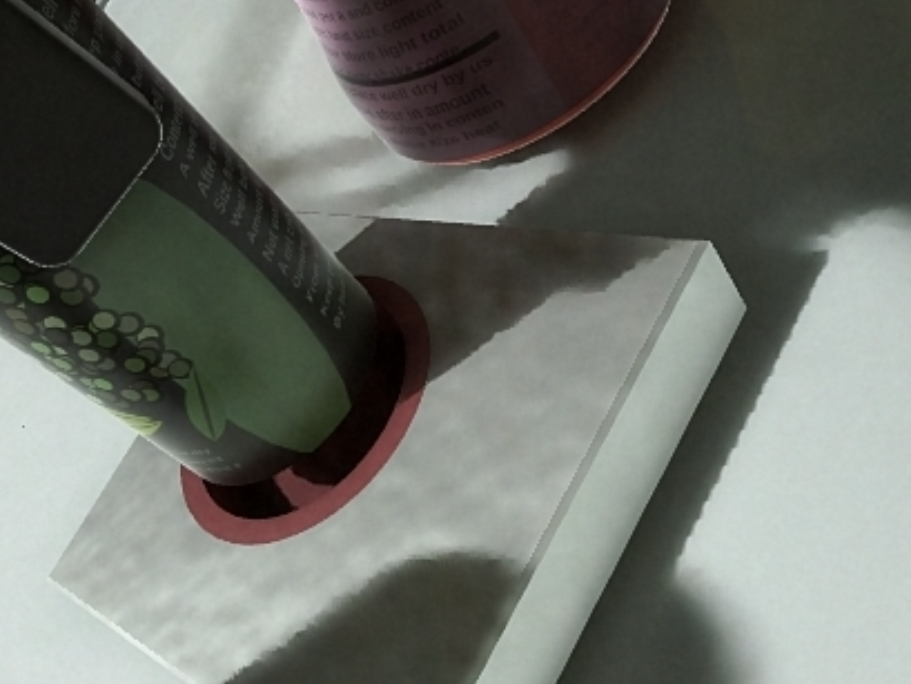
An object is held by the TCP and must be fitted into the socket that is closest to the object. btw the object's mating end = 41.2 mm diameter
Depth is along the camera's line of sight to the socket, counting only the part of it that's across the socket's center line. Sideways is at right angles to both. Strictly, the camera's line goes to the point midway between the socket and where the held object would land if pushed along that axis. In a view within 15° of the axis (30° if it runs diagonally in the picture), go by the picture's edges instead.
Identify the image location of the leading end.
x=273, y=374
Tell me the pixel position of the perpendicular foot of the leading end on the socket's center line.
x=286, y=394
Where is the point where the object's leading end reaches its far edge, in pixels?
x=220, y=330
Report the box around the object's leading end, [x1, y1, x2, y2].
[179, 272, 378, 486]
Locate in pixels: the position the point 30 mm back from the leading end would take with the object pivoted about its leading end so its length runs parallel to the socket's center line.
x=145, y=265
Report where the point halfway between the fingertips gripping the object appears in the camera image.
x=76, y=124
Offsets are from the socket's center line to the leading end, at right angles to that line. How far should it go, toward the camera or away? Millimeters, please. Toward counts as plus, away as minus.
+6.3 mm
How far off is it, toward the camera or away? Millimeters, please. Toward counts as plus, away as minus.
-6.3 mm
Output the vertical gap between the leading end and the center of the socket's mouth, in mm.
2.6 mm
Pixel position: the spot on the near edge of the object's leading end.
x=337, y=428
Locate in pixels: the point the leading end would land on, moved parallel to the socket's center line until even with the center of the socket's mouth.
x=283, y=383
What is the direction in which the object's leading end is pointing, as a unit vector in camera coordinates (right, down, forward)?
[0.56, 0.47, 0.68]
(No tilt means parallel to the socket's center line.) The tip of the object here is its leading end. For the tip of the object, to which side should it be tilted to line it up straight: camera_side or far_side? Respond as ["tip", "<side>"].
["tip", "camera_side"]
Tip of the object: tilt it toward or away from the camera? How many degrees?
Toward, 2°
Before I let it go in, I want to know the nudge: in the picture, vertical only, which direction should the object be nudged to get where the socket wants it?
Down
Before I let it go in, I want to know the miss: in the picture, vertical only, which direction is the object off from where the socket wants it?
Up
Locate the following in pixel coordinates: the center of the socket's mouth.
x=296, y=403
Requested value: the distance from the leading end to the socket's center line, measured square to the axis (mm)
6.4 mm
